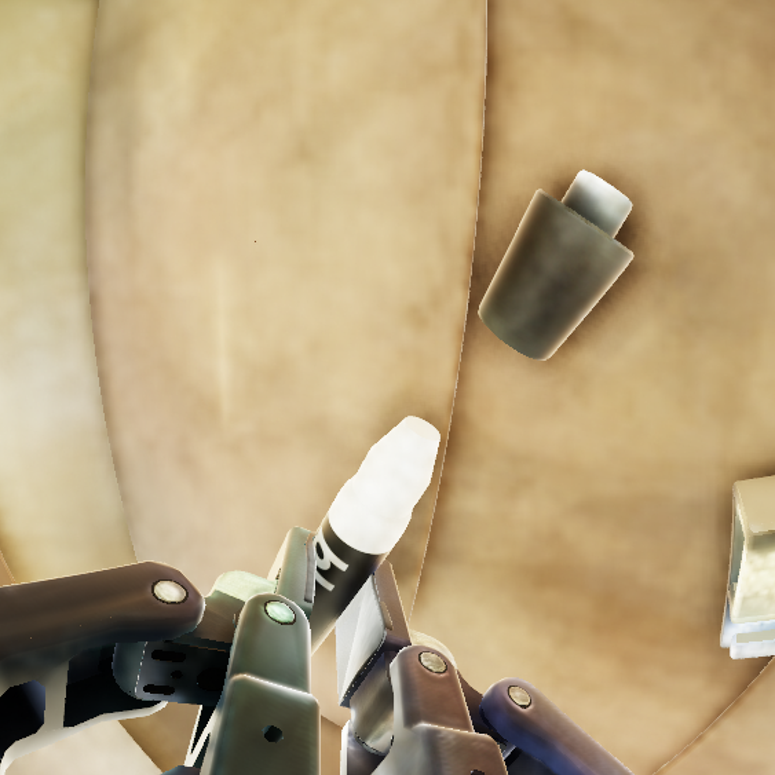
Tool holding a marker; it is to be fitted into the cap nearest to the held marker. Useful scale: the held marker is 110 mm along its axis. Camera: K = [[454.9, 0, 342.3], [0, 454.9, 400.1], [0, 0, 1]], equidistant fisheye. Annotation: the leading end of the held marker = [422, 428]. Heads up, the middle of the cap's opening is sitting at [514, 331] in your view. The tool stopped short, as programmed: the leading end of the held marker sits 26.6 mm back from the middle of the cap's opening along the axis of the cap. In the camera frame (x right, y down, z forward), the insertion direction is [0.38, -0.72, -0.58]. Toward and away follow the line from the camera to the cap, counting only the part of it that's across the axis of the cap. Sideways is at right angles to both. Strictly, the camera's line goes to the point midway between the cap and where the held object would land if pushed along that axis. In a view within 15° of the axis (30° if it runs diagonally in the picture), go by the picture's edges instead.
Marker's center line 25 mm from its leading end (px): [369, 514]
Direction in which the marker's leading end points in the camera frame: [0.40, -0.81, -0.42]
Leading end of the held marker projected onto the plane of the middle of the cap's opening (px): [495, 322]
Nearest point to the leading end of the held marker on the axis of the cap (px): [440, 435]

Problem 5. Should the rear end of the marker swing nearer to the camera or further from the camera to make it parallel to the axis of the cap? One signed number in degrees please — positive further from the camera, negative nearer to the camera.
9.8

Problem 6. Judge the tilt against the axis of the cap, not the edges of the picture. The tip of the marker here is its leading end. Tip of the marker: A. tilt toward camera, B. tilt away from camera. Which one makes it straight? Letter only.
A
